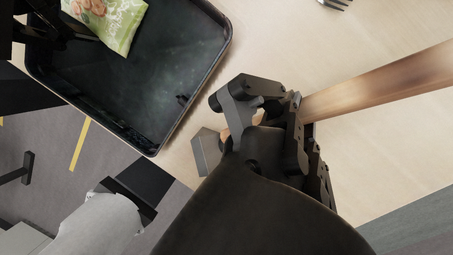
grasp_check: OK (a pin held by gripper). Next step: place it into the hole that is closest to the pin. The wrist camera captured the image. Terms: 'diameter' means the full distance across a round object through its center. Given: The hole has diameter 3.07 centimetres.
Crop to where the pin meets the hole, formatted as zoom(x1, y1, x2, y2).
zoom(190, 100, 290, 200)
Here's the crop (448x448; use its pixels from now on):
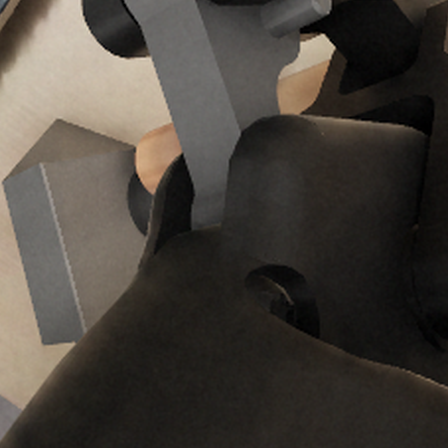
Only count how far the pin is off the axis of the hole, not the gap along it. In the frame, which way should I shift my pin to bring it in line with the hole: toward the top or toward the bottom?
bottom
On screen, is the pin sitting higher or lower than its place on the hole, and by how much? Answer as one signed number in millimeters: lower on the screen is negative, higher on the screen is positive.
+13.1 mm
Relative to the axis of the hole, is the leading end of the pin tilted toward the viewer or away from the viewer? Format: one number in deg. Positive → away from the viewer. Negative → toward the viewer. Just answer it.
4
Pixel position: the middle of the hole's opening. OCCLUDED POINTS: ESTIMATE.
(158, 203)
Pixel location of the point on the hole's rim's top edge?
(145, 164)
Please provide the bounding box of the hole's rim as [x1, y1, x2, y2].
[127, 163, 187, 244]
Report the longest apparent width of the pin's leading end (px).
70
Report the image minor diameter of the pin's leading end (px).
52
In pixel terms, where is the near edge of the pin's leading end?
(135, 173)
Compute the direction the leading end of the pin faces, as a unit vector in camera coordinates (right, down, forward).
[-0.64, 0.26, 0.72]
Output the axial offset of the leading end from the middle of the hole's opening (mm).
5.6
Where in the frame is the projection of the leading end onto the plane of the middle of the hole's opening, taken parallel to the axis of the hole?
(150, 169)
